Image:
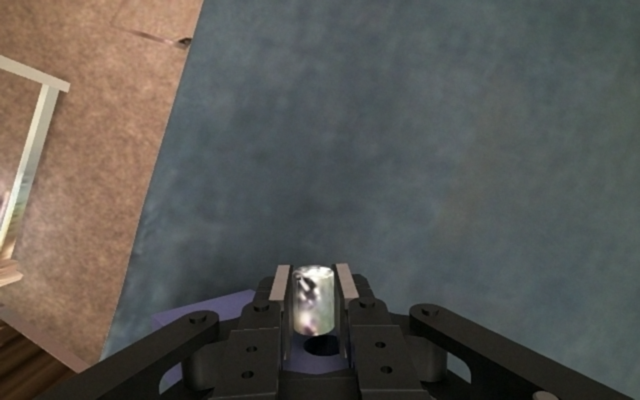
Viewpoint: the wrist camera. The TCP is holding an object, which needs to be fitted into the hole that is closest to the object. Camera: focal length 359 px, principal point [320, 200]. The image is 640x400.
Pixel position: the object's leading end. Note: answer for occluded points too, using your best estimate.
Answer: [314, 325]
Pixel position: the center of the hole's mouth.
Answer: [325, 344]
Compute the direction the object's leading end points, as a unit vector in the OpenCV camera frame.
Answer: [0.01, 0.99, 0.13]
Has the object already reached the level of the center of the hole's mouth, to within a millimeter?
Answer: no
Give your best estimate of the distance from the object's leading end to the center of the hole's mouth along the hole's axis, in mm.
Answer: 8.3 mm
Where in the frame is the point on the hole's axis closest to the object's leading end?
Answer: [325, 325]
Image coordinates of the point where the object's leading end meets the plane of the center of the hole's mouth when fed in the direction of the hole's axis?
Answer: [314, 345]
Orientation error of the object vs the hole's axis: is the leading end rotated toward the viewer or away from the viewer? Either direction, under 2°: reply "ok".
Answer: away
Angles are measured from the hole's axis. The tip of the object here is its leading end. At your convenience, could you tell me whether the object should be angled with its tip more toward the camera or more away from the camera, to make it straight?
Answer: Toward
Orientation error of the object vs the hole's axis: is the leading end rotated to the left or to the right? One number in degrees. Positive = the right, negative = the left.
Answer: -0.1
